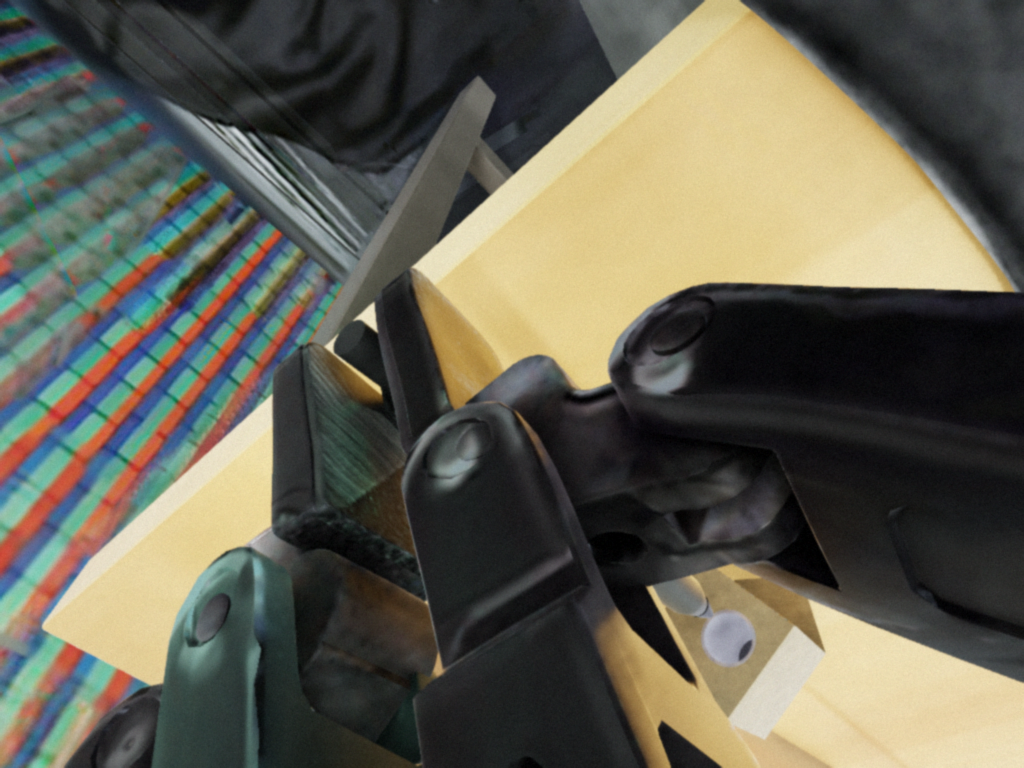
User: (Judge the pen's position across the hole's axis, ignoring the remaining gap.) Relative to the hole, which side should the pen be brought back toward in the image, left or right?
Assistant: Right
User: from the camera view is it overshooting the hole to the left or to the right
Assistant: to the left
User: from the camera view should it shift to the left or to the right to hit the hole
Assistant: to the right
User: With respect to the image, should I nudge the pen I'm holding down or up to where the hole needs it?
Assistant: down
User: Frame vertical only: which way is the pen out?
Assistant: Toward the top
